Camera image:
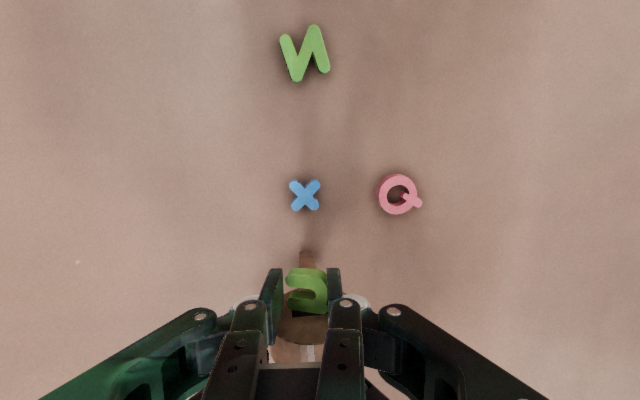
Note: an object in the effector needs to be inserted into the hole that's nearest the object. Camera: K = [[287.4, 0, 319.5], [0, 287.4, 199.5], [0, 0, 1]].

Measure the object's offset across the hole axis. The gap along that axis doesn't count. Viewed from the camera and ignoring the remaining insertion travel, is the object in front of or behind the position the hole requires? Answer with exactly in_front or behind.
in_front

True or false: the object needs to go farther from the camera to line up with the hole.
True

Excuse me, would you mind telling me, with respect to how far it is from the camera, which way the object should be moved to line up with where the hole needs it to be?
Farther from the camera

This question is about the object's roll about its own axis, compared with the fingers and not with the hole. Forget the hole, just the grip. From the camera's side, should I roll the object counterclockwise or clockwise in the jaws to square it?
counterclockwise

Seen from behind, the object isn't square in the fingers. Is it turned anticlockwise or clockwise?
clockwise

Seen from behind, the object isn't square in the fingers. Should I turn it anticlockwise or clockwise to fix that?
anticlockwise

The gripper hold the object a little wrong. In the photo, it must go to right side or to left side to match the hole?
Right side

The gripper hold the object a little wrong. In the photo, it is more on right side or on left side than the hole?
Left side

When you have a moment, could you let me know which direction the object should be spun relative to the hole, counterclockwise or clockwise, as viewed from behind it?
Counterclockwise
